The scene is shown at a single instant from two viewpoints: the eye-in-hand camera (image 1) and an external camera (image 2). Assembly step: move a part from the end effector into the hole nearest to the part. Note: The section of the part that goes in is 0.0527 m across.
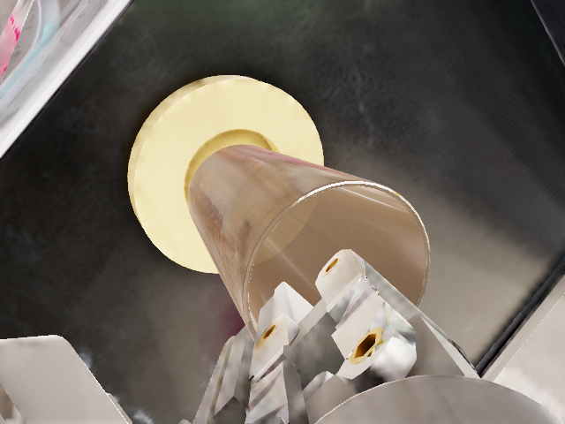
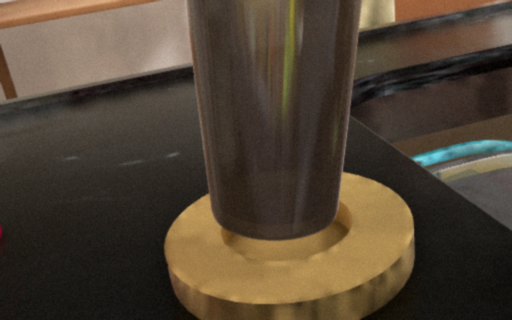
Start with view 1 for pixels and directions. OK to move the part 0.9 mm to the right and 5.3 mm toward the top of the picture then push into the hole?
No. Tilt the part's back end 5° to the right and 5° toward the bottom of the picture, pivoting on its leading end. Then make that move, and slide it straight in.
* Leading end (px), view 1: (238, 195)
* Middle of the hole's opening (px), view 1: (236, 182)
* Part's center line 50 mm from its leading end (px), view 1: (273, 224)
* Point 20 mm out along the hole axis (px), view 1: (252, 195)
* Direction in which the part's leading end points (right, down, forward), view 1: [-0.36, -0.27, 0.89]
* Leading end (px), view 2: (274, 210)
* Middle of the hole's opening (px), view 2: (285, 222)
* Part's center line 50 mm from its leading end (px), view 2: (273, 93)
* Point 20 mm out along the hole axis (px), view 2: (280, 178)
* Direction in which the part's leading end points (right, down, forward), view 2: [0.02, 0.92, 0.39]
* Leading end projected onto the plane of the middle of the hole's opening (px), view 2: (275, 219)
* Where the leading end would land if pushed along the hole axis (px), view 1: (235, 192)

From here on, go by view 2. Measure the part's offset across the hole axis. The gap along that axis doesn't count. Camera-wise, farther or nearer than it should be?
Farther

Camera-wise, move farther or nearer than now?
Nearer

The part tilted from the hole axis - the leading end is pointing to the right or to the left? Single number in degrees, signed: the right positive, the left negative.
-7
